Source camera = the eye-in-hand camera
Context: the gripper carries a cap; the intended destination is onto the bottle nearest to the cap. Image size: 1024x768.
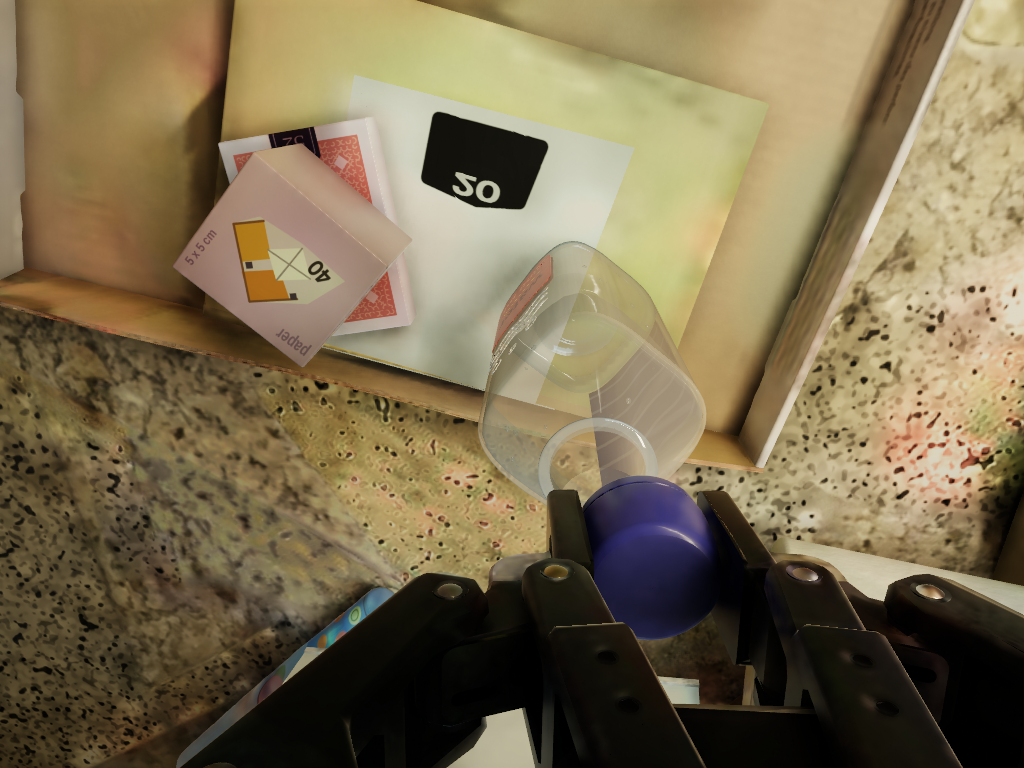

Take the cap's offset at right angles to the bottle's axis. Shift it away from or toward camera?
Away
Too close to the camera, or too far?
Too close.
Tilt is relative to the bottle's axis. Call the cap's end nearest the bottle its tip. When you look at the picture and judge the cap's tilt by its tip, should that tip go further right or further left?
The tip should go further right.
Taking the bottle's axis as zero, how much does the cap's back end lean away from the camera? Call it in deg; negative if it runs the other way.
-1
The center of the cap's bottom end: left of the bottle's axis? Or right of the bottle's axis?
right
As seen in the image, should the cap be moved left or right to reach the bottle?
Left
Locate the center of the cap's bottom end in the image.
[637, 529]
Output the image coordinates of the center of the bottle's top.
[602, 508]
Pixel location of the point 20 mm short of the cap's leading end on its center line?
[652, 582]
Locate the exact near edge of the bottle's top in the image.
[595, 468]
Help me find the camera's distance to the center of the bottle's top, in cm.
18.3 cm
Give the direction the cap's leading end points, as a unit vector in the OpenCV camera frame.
[0.02, -0.35, 0.94]
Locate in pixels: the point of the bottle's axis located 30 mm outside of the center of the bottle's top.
[612, 583]
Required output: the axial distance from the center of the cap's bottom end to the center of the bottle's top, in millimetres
15.0 mm
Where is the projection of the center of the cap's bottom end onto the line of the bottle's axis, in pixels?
[607, 542]
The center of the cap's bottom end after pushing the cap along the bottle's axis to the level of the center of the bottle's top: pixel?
[630, 495]
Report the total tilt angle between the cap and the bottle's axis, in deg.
2°
